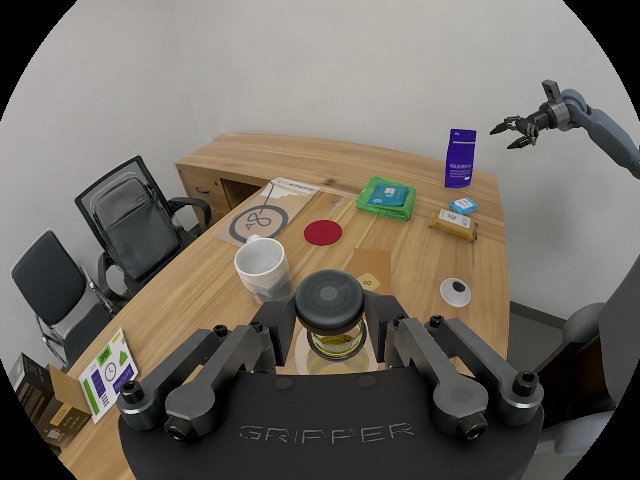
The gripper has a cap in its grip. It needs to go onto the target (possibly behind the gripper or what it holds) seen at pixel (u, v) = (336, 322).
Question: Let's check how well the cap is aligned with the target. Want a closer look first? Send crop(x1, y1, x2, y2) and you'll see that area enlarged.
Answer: crop(280, 250, 390, 360)
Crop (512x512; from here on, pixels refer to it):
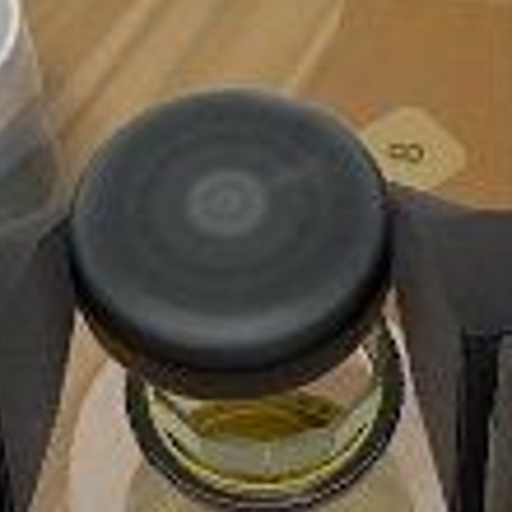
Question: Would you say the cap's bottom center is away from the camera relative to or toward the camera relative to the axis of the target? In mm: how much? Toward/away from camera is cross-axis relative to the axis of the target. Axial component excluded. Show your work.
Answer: Bottom at (232, 260), target at (264, 336)
Gap along the axis ≈ 17.7 mm
Pushed straight on, it lands at (237, 325)
Its miss has a component of 12.6 px away from the camera
Scale that way ≈ 6.18 px/mm
Offset = 12.6 / 6.18 = 2.0 mm
Answer: away, 2.0 mm
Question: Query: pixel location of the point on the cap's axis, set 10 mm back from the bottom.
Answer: (228, 217)
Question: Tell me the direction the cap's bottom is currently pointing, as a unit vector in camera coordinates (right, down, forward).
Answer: [0.08, 0.74, 0.67]
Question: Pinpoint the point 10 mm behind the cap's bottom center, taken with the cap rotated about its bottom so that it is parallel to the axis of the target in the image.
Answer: (229, 218)
